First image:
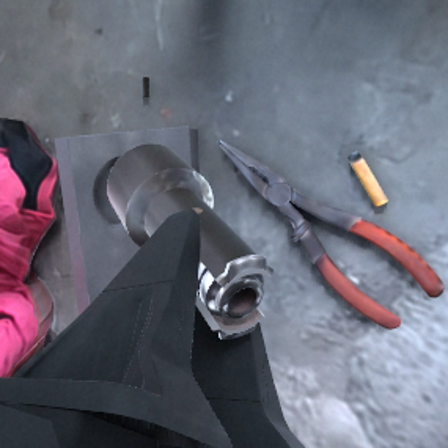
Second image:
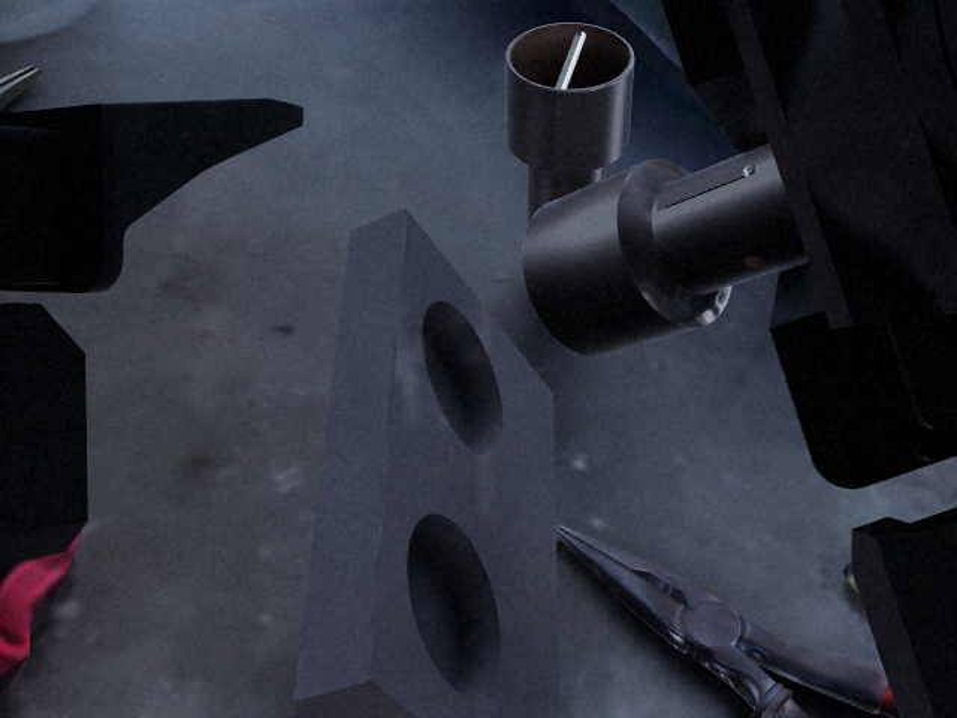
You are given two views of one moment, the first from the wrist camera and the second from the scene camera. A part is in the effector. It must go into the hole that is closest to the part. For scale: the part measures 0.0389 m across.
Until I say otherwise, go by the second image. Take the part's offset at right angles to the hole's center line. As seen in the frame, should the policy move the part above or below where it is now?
Below
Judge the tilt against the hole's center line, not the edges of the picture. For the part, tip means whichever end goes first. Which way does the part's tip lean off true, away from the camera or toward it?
Away
